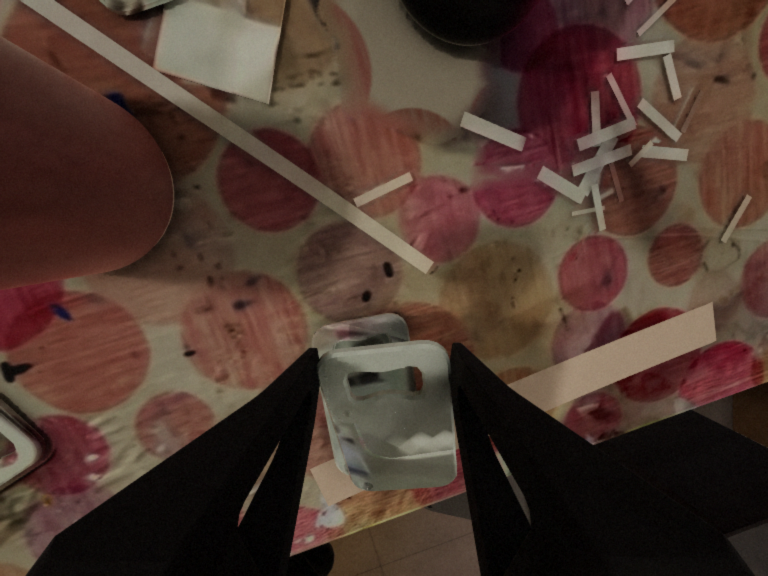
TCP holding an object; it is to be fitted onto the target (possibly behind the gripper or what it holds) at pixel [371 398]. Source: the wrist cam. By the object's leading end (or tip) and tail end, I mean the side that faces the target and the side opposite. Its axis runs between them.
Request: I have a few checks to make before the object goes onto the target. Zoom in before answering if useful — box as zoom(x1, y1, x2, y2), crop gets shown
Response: zoom(220, 176, 620, 576)
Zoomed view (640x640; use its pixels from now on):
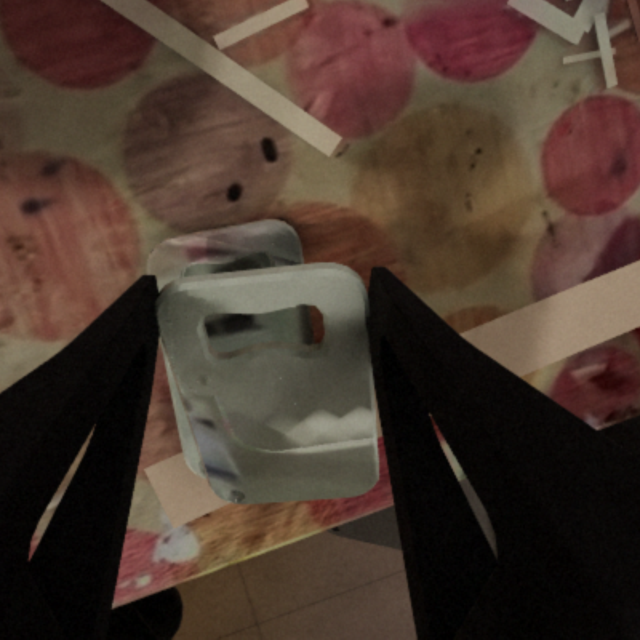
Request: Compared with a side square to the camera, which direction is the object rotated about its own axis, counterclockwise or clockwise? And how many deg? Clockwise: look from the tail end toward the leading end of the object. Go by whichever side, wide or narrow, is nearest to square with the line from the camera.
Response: 7.2° counterclockwise
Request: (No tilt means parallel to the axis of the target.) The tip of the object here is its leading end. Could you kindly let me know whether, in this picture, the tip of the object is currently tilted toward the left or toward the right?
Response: The tip is tilted toward the right.
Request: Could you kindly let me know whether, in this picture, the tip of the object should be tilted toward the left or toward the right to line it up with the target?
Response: The tip should be tilted toward the left.
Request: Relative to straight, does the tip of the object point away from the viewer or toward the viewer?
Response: toward
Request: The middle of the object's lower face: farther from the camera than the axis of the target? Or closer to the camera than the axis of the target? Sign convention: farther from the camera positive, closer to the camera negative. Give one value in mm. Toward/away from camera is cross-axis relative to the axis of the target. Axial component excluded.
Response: -4.6
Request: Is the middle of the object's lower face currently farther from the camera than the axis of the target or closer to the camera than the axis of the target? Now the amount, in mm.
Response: 4.6 mm closer
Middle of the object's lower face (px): (278, 393)
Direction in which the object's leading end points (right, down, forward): [0.02, -0.47, 0.88]
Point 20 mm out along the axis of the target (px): (249, 392)
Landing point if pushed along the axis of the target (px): (260, 336)
